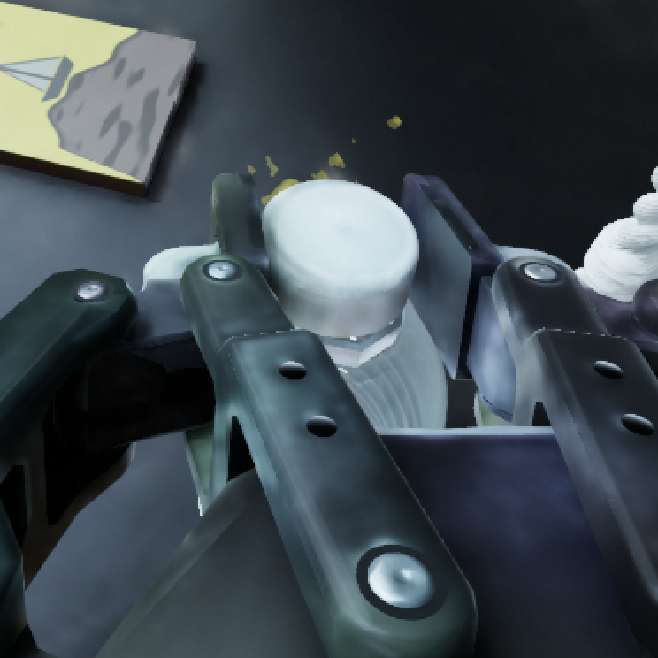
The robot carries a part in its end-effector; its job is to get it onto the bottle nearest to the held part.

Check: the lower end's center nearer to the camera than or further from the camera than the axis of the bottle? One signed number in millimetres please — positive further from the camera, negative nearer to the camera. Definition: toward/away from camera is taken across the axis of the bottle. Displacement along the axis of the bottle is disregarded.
0
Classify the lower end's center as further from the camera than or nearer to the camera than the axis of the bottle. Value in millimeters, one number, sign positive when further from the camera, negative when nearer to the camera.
0
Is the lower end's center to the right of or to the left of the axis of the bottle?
Left
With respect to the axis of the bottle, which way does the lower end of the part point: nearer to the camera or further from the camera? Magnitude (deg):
Nearer, 15°
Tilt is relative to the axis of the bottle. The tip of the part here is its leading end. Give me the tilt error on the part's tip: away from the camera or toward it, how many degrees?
Toward the camera, 15°
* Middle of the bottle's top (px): x=344, y=290
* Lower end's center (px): x=330, y=274
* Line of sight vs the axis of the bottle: 26°
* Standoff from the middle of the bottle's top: 4 mm
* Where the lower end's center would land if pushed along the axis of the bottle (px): x=328, y=284
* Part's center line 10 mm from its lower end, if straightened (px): x=336, y=249
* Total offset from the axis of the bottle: 3 mm
